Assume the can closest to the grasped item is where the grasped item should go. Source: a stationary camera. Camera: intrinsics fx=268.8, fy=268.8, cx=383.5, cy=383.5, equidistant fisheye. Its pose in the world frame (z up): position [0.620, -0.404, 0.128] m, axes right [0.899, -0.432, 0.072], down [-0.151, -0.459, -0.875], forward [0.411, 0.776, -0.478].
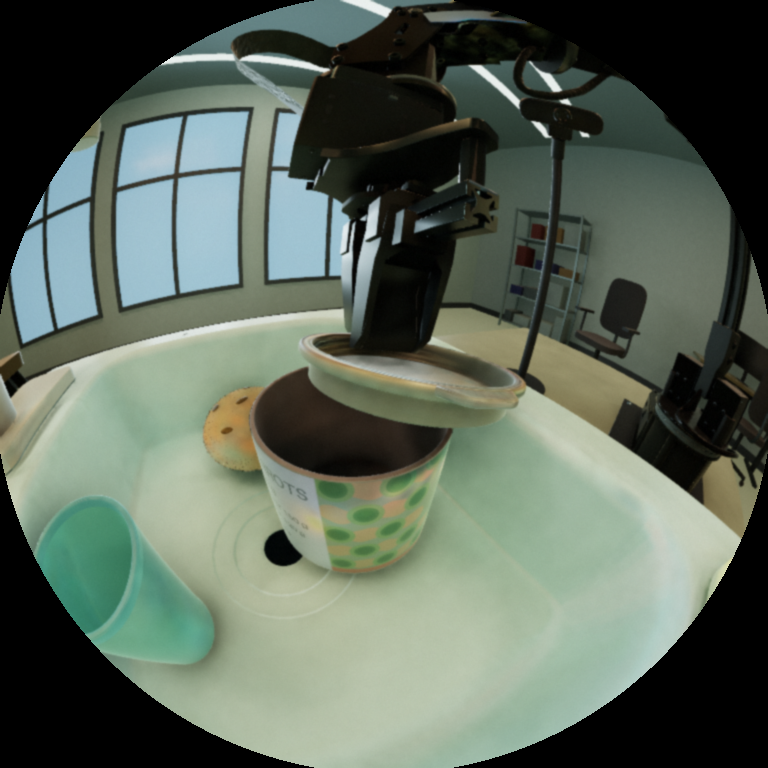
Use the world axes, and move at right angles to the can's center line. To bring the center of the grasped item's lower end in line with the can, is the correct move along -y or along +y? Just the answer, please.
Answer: +y
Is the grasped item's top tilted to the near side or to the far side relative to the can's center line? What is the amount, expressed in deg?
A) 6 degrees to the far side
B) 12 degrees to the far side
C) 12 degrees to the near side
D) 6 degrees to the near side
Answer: B
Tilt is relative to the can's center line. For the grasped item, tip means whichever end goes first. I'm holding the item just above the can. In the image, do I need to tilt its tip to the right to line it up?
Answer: Yes
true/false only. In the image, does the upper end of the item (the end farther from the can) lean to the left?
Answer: false
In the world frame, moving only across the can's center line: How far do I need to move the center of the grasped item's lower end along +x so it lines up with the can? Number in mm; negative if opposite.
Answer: -15
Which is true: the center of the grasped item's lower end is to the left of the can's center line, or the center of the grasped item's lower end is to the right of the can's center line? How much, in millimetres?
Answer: Right, 17 mm
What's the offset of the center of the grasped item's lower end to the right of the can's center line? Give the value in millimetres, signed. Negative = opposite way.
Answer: 17
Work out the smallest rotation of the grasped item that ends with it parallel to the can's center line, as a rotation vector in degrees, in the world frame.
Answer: [8, -10, 0]
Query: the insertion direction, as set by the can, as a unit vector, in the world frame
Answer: [0.00, 0.00, -1.00]
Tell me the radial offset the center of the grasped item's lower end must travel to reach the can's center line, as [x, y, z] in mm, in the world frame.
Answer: [-15.3, 6.9, 0.0]
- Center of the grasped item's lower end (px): x=408, y=383
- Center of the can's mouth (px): x=351, y=402
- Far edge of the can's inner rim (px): x=361, y=362
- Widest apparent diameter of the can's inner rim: 194 px
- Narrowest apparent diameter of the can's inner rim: 113 px
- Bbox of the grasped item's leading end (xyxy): [308, 358, 505, 429]
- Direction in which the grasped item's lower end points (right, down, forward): [-0.16, 0.95, 0.28]
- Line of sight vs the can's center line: 57 degrees
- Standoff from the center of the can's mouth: 8 mm
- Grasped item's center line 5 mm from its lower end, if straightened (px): x=410, y=368
